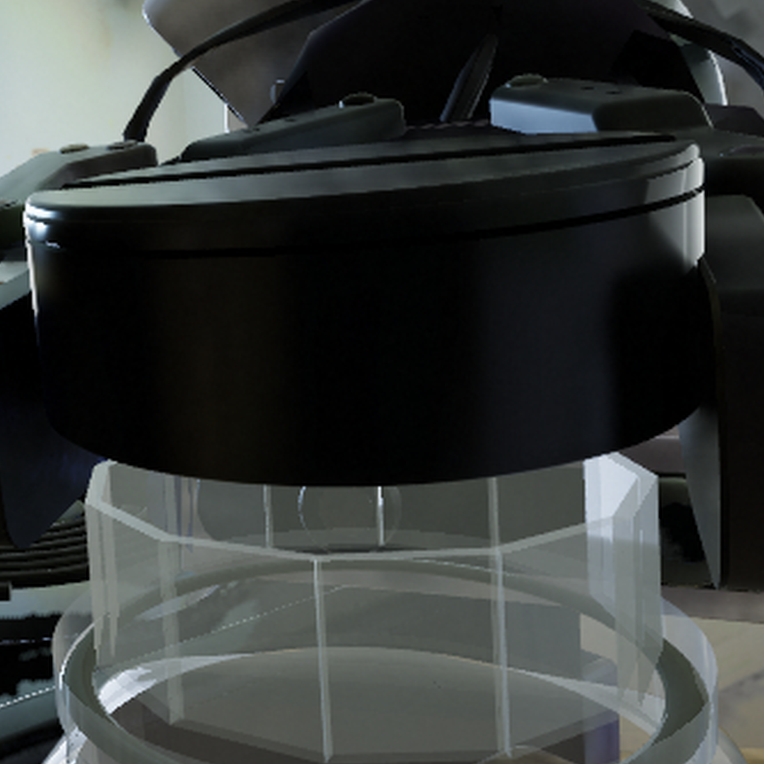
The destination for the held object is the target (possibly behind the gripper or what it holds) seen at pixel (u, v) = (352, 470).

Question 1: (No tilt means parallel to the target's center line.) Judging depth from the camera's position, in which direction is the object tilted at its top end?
Toward the camera's position
